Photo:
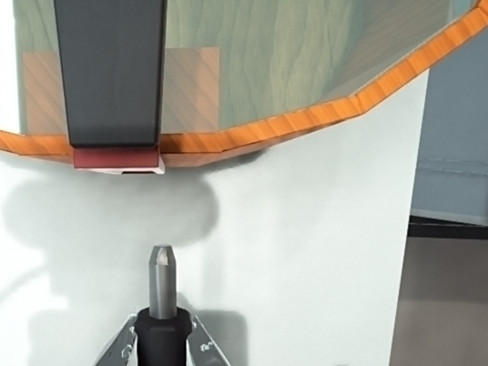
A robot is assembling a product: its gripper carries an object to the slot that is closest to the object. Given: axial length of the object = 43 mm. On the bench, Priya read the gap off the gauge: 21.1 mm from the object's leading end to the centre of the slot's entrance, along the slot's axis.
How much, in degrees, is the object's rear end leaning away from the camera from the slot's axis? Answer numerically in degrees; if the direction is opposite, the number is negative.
-2
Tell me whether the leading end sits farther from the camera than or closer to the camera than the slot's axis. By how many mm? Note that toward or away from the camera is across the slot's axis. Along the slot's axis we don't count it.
Can't tell exactly from this view: somewhere between 3.0 mm closer and 20.0 mm farther. A closer look or another angle would help.
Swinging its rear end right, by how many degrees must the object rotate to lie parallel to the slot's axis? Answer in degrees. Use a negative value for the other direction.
0
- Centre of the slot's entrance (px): [133, 172]
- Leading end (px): [162, 244]
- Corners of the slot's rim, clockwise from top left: [105, 171], [148, 170], [154, 172], [122, 173]
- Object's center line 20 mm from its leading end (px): [163, 310]
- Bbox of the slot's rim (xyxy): [105, 170, 154, 173]
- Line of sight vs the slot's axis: 89 degrees
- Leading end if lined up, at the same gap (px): [135, 246]
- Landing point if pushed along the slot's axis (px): [161, 171]
